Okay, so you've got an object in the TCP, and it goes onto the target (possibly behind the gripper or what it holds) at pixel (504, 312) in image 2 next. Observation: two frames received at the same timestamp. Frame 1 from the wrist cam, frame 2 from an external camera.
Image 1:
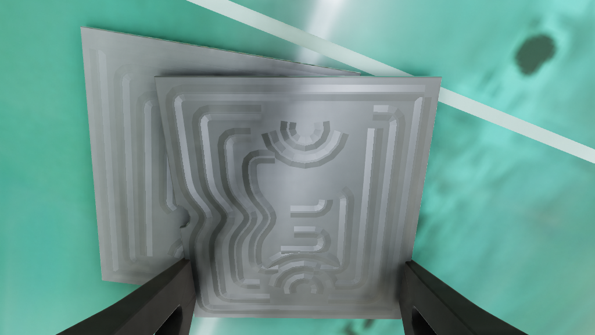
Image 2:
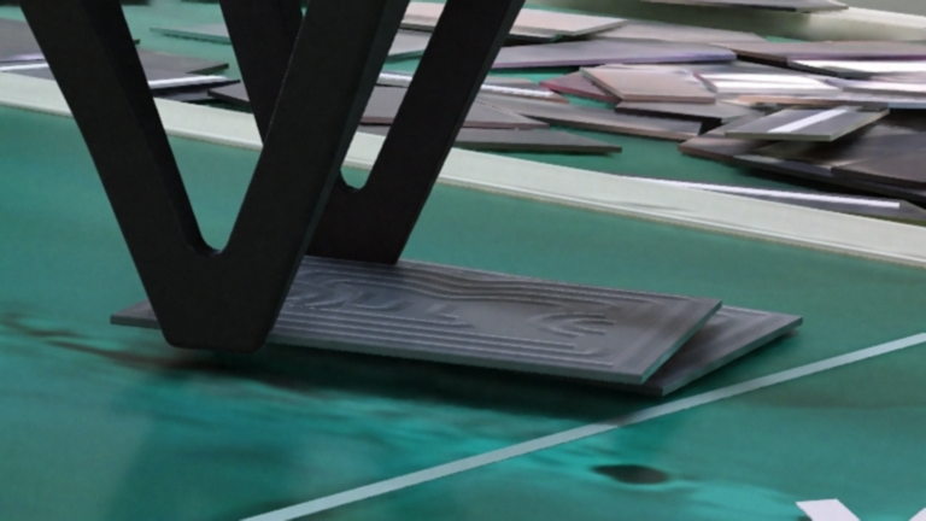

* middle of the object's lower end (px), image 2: [431, 318]

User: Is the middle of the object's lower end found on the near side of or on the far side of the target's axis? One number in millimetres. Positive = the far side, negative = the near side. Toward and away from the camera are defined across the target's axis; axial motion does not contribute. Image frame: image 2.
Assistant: -22.5

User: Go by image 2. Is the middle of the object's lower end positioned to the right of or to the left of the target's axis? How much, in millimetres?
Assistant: 11.5 mm left

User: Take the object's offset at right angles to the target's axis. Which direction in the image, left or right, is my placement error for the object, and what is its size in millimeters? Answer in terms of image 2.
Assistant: Left, 11.5 mm
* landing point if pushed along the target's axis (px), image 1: [297, 209]
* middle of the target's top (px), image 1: [213, 191]

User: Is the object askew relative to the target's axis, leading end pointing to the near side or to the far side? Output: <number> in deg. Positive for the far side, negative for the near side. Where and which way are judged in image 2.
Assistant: -0.7

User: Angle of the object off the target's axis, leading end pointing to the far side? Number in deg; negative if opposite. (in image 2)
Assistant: -0.7
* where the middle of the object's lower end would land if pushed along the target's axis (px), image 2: [429, 335]
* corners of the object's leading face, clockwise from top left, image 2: [109, 326], [255, 259], [721, 310], [641, 387]
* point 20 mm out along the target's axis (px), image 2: [513, 191]

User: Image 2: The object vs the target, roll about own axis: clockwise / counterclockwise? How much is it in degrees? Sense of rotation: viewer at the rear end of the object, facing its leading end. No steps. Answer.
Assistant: 9.3 degrees counterclockwise
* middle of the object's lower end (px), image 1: [297, 214]
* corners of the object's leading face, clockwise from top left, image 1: [156, 75], [439, 75], [400, 315], [196, 313]
